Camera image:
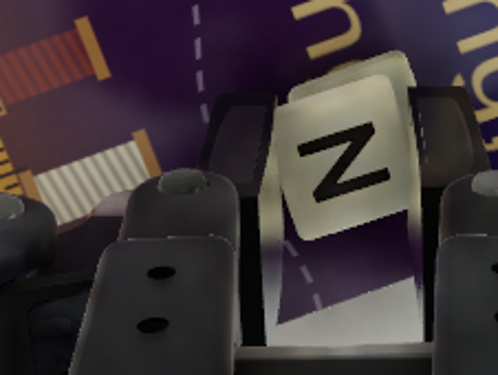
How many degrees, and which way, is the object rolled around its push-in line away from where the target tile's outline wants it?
2° clockwise.
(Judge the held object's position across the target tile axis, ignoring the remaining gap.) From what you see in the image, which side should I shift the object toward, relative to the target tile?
The right
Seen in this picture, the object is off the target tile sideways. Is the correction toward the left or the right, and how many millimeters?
Toward the right, 3.3 mm
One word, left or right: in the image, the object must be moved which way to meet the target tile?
right
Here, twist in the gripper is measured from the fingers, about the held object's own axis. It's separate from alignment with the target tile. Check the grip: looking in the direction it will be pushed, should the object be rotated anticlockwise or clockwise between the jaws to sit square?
It should be rotated clockwise between the jaws.
